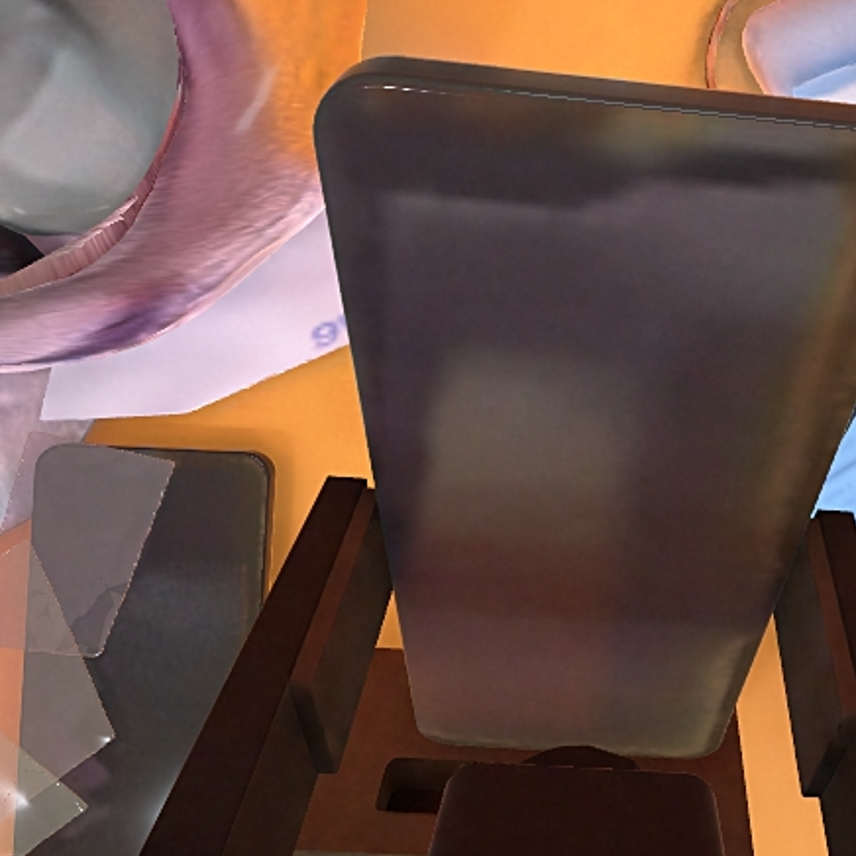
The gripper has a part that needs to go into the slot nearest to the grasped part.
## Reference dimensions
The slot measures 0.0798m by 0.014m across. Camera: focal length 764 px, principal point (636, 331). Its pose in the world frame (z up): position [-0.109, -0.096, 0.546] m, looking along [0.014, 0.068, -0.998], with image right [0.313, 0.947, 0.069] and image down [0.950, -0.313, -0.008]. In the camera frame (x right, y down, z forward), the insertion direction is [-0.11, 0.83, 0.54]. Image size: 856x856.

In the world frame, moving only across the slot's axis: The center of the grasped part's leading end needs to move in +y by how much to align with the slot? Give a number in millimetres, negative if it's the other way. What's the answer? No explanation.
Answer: -8.5

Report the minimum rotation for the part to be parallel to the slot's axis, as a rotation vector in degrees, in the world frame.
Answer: [-3, -6, -1]

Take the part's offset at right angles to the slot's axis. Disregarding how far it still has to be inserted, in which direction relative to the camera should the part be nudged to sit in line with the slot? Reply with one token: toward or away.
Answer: toward

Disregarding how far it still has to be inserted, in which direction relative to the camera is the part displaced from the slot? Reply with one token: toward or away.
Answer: away

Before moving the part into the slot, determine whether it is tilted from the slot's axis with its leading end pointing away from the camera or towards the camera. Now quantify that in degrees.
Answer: Away, 6°
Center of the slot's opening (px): (530, 790)
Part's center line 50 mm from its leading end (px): (580, 634)
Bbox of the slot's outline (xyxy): [373, 756, 678, 826]
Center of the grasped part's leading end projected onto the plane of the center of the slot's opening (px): (563, 786)
